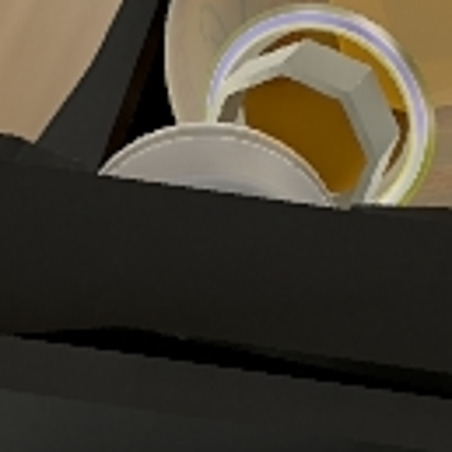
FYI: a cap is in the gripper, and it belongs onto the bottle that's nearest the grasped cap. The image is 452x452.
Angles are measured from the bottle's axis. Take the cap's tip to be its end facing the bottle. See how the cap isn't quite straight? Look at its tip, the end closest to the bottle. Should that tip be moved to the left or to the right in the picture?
Right

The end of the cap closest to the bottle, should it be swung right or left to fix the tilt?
It should be swung right.

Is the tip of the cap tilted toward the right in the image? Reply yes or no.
no

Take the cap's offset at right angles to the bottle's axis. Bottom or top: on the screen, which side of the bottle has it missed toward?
bottom
